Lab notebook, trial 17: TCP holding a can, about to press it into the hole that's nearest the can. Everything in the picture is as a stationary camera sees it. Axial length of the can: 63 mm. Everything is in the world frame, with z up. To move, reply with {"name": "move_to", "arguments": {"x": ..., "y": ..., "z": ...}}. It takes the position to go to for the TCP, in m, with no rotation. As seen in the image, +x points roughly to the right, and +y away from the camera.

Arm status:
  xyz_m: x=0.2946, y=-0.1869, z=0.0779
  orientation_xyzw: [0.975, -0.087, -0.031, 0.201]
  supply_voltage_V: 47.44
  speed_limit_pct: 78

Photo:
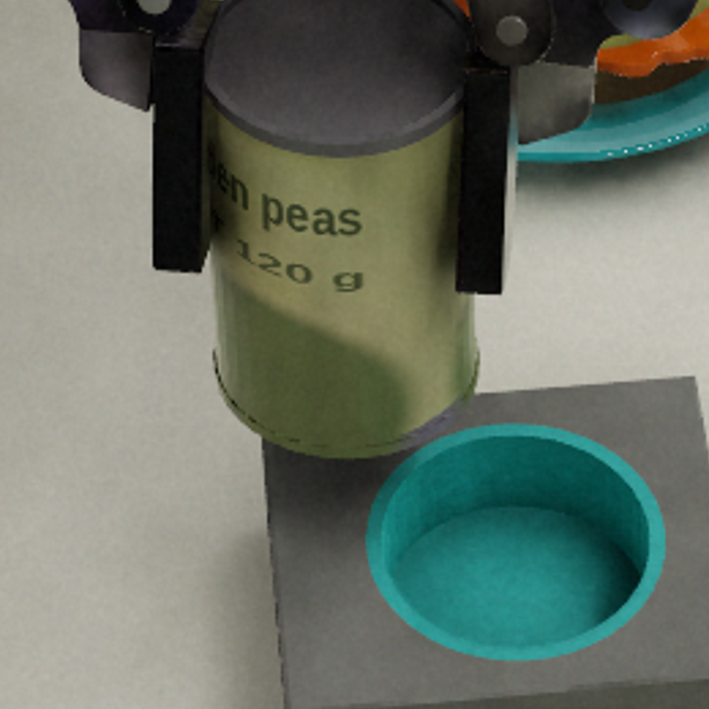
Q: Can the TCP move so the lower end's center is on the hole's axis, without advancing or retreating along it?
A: {"name": "move_to", "arguments": {"x": 0.3188, "y": -0.2091, "z": 0.0779}}
